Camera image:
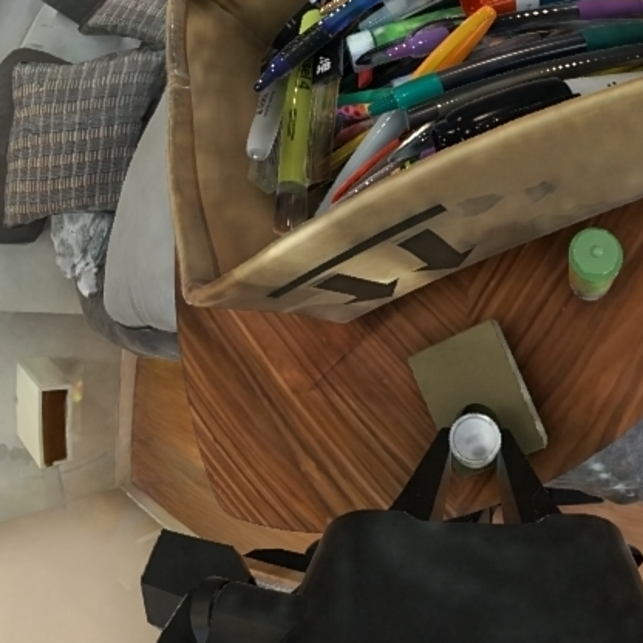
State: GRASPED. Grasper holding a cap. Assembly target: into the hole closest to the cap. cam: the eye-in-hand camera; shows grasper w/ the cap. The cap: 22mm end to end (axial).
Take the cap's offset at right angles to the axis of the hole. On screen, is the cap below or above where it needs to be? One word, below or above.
below

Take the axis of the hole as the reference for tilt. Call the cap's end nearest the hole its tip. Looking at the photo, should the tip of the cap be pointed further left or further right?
It should be pointed further right.

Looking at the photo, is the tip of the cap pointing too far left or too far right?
It's pointing too far left.

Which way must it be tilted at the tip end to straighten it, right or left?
right

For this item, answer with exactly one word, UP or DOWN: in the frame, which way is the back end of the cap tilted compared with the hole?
UP

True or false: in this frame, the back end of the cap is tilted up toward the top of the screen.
True

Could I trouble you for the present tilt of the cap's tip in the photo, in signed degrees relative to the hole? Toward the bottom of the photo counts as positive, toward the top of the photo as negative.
+20°
